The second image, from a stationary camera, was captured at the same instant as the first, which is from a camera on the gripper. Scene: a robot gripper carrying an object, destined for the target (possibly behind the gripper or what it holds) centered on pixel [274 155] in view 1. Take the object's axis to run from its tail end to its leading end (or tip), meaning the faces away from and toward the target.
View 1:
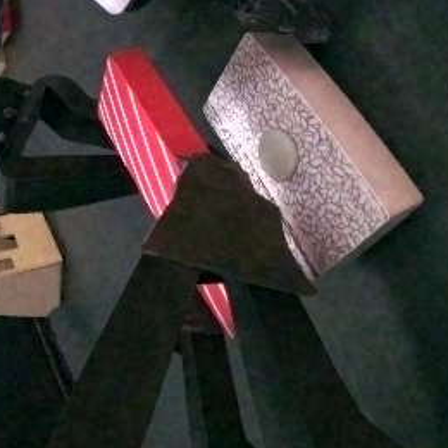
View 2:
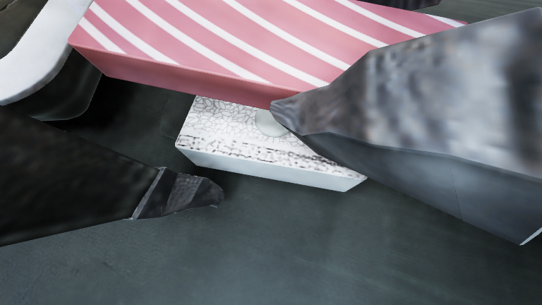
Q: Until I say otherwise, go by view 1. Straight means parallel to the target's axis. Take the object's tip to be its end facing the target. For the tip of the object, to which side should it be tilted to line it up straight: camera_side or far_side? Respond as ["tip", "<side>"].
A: ["tip", "far_side"]
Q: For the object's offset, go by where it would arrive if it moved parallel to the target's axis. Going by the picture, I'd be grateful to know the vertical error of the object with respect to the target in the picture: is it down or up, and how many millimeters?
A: Down, 2 mm
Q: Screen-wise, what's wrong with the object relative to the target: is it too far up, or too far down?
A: It's too far down on the screen.
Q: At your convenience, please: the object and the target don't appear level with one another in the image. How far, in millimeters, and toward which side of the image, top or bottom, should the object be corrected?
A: Toward the top, 2 mm
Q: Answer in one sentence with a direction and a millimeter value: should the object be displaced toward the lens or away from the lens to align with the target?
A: It should be displaced 2 mm toward the lens.
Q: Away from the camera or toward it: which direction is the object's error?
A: Away from the camera.
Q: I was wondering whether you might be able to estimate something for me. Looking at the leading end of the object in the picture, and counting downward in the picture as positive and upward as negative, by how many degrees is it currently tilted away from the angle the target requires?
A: -7°
